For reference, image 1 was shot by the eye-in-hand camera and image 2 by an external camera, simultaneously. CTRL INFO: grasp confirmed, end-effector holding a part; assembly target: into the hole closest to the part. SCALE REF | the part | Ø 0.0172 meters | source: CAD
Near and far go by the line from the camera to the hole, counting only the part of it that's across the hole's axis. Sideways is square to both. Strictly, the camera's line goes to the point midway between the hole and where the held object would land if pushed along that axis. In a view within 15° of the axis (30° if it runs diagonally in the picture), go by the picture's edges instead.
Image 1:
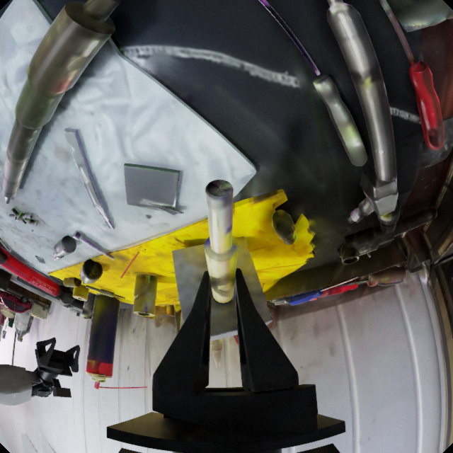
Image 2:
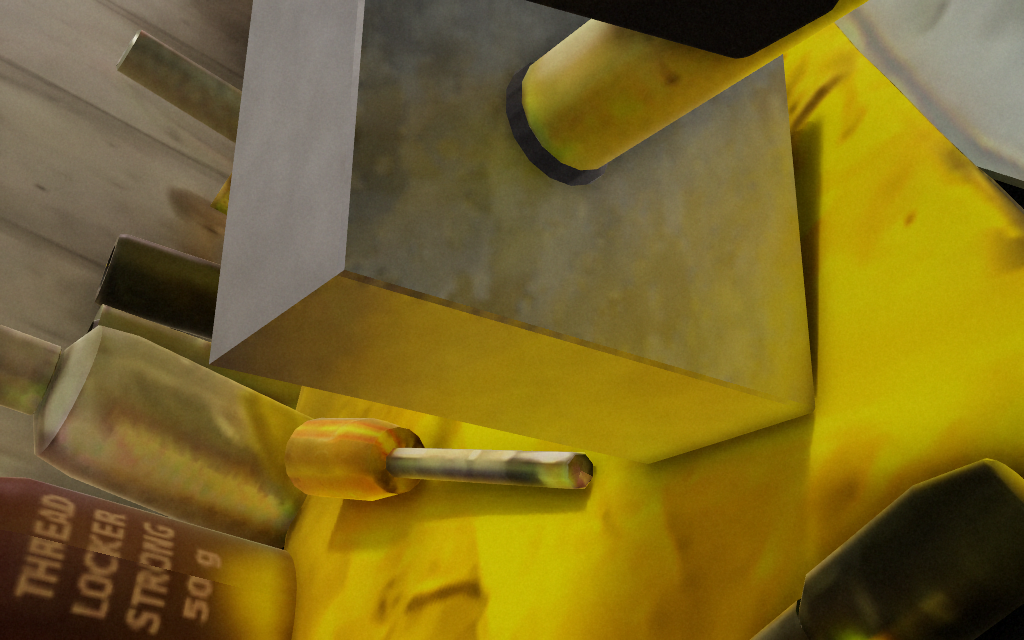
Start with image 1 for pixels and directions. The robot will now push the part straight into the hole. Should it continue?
Yes. It's lined up and straight, so push it straight in.
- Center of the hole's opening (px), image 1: (223, 293)
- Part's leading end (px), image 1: (223, 293)
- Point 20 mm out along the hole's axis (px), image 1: (223, 285)
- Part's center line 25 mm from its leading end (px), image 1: (222, 282)
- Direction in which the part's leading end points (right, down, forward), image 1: [0.00, 0.58, 0.81]
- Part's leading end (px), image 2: (567, 115)
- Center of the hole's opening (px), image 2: (560, 123)
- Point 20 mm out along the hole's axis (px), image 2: (655, 56)
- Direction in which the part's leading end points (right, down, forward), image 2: [-0.60, 0.31, 0.74]
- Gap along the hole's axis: 2 mm
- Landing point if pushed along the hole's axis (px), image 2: (559, 121)
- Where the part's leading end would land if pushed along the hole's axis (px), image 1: (223, 293)
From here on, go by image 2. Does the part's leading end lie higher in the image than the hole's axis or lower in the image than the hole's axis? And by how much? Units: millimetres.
0 mm
